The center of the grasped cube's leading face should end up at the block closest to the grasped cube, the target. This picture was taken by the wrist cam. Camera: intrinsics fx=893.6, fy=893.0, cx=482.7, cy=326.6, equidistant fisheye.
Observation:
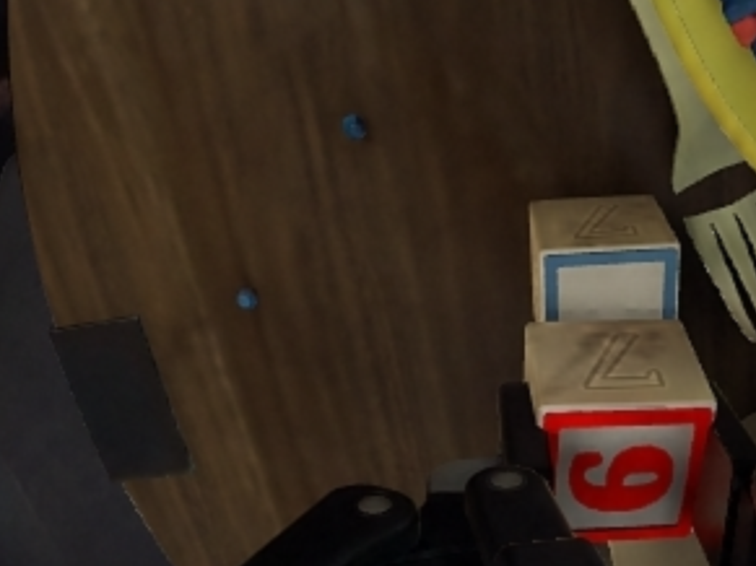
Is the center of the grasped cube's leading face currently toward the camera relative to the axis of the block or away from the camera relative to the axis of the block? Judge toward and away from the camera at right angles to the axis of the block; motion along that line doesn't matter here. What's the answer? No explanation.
Away

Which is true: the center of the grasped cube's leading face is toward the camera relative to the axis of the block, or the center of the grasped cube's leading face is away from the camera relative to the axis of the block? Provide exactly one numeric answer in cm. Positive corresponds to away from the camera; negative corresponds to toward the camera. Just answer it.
0.45

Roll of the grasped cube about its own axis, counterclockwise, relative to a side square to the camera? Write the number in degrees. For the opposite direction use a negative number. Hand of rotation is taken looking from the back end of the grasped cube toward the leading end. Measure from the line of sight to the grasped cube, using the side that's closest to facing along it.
-16

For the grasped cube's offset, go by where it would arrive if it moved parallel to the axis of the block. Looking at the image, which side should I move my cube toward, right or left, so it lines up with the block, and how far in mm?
Right, 6.9 mm

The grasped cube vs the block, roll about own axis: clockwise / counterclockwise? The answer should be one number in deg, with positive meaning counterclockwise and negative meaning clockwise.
-3

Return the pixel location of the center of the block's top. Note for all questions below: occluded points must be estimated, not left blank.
(611, 313)

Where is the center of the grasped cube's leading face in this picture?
(598, 385)

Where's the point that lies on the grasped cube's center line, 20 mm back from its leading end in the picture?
(614, 445)

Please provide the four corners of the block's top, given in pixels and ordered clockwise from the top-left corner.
(543, 256), (679, 248), (673, 365), (546, 375)

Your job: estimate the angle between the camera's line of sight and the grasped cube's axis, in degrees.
34

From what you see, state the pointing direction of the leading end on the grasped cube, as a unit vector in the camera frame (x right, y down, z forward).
[-0.03, -0.49, 0.87]

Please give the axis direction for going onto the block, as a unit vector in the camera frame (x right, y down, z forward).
[-0.04, -0.49, 0.87]

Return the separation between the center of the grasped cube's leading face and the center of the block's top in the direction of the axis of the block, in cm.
1.80

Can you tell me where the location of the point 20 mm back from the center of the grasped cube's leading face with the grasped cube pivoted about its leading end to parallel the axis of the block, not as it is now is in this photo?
(614, 444)

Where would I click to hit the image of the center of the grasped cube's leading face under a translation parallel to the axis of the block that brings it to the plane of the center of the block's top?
(586, 339)
